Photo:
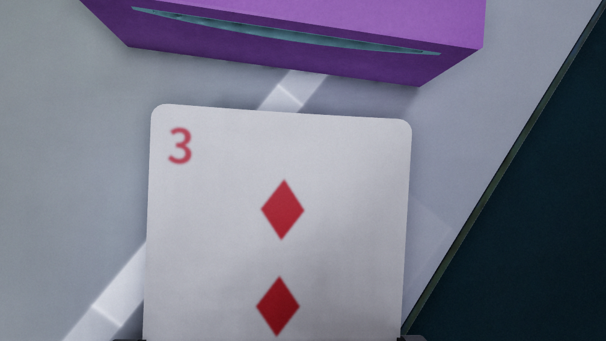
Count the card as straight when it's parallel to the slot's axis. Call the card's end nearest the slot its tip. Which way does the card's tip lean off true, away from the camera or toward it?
Toward
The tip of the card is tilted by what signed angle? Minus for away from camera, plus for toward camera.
+4°
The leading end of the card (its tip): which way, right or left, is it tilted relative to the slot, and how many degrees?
Left, 3°
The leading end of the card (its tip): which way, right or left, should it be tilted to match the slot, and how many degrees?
Right, 3°
